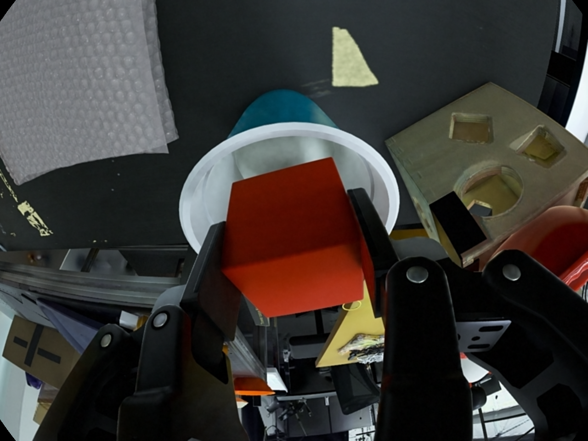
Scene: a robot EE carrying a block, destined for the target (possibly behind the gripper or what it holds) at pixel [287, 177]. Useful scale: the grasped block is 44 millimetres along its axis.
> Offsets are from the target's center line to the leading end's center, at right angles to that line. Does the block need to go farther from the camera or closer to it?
Farther from the camera, by 4.2 mm.
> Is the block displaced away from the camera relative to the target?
No
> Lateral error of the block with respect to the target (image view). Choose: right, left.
Right
